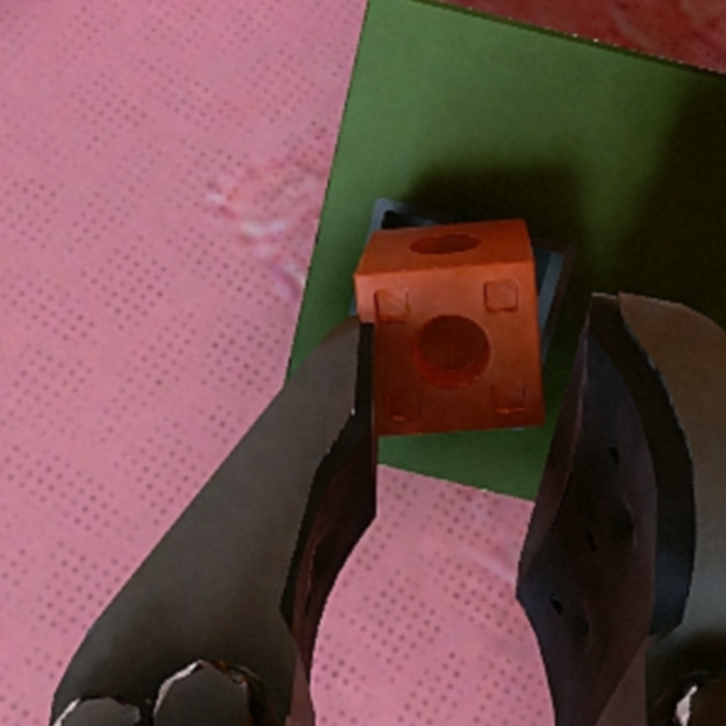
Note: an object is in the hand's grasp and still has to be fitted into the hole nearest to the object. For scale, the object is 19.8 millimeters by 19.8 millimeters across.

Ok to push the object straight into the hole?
No. Roll the object 19° clockwise, as seen from its back end. Move the object 3 mm further from the camera. Then guide it straight in.
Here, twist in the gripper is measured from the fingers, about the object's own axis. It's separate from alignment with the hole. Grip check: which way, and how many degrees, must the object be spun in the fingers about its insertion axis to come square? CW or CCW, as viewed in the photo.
CW 8°
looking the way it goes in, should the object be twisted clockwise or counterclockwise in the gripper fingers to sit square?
clockwise
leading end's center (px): (454, 297)
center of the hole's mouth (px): (452, 317)
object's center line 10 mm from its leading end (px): (452, 322)
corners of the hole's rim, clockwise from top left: (384, 209), (565, 254), (516, 420), (344, 378)
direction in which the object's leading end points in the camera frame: [0.04, -0.27, 0.96]
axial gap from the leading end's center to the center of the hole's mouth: 1 mm
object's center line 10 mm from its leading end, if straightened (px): (452, 321)
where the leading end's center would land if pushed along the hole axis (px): (454, 295)
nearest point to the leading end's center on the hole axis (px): (452, 319)
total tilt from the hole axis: 1°
